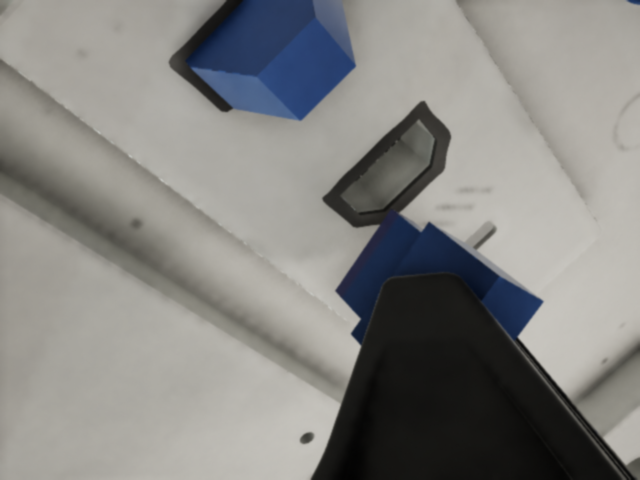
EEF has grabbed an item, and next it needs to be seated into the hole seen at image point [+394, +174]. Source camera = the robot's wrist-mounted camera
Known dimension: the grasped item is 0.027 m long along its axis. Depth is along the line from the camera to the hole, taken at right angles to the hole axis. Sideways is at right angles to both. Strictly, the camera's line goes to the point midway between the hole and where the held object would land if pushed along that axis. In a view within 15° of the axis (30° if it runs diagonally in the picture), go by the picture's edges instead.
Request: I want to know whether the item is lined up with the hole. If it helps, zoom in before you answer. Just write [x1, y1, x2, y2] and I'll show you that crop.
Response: [150, 0, 520, 370]
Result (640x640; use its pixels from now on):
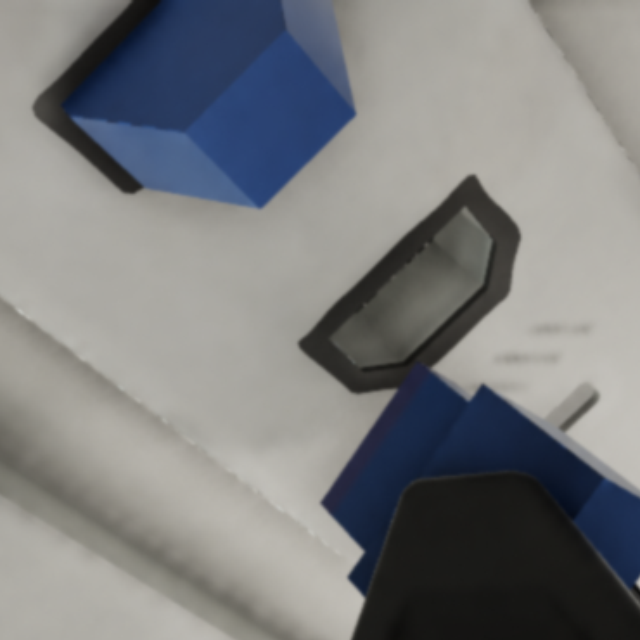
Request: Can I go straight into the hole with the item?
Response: No. Tilt the item's tail end 6° left, pivoting on its leading end. Shift the item 11.6 mm right and 3.7 mm to the near side. Then push it straight in.
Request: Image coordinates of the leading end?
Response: (394, 446)
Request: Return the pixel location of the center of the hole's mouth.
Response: (422, 301)
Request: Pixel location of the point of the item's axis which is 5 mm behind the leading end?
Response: (422, 472)
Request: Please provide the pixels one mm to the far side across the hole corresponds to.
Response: 7.6
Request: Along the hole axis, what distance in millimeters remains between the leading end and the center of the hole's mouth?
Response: 8.7 mm
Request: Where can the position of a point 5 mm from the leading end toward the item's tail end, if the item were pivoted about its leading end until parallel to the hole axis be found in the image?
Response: (418, 475)
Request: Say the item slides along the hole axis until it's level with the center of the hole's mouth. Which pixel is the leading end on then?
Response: (355, 399)
